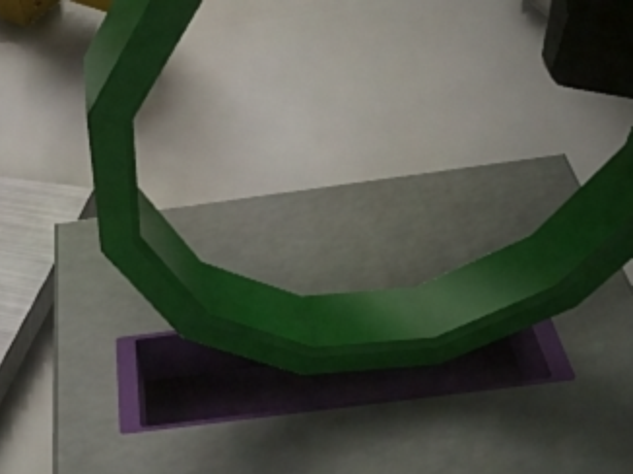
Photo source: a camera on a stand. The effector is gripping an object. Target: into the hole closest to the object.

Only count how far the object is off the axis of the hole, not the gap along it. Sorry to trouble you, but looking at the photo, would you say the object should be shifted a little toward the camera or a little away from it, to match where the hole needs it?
away
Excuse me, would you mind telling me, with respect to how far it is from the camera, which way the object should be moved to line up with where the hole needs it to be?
Farther from the camera
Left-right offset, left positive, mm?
-4.2 mm
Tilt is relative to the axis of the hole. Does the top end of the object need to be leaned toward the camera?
Yes
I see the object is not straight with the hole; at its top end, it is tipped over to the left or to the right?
It is tipped to the right.
